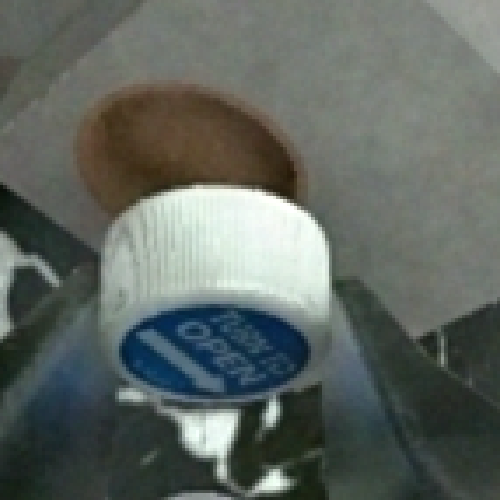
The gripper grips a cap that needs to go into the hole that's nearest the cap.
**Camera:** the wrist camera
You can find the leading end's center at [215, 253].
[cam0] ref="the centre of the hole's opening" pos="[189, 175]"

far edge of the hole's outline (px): [170, 242]
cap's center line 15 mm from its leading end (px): [214, 350]
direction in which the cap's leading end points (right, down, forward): [-0.01, -0.77, 0.63]
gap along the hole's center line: 1.2 cm
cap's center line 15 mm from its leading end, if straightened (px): [190, 341]
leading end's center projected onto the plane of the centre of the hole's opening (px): [233, 192]

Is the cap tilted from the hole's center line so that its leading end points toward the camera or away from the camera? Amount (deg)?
toward, 3.6°

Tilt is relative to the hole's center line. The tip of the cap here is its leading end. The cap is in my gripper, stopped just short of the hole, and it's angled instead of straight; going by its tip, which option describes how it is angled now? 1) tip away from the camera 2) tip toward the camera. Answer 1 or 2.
2

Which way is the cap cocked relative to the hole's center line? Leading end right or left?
left

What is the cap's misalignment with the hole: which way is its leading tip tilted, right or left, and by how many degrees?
Left, 13.0 degrees
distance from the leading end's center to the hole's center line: 0.7 cm
